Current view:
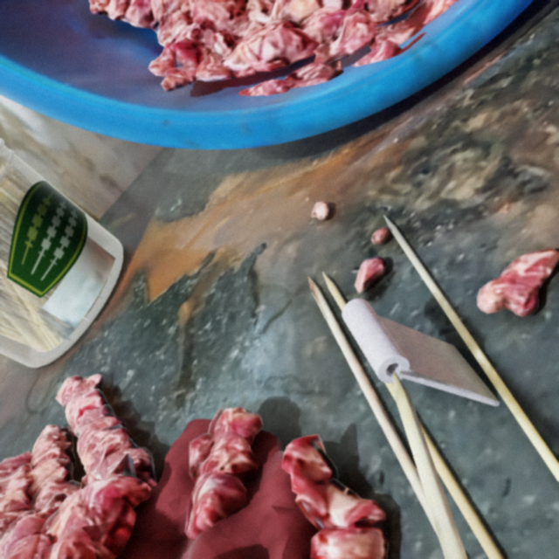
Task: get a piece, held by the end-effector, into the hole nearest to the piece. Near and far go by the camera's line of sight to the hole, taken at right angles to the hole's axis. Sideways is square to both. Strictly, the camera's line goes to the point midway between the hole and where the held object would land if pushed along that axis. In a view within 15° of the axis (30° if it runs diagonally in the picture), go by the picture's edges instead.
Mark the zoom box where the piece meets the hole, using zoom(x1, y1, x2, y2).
zoom(360, 340, 460, 440)
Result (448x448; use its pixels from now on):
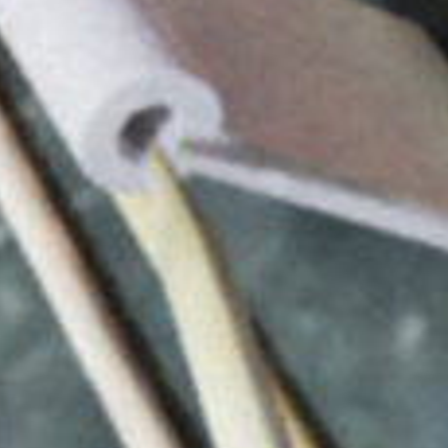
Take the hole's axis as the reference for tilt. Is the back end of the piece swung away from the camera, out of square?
No
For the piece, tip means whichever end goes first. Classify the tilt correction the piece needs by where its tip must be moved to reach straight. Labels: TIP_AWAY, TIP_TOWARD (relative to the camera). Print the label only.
TIP_TOWARD
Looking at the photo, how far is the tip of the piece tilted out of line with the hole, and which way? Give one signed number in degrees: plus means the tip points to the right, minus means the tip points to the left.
7°
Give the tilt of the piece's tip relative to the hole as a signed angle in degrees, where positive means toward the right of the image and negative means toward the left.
+7°
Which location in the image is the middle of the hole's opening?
[151, 134]
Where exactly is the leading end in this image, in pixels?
[153, 144]
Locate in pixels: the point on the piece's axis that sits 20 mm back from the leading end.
[202, 290]
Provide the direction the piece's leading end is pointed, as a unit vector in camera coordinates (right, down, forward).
[-0.01, -0.37, 0.93]
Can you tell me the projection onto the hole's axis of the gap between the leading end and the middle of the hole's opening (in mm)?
1.2
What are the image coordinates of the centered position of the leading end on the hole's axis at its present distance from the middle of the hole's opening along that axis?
[157, 144]
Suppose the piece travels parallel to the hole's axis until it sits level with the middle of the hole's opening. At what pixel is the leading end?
[147, 135]
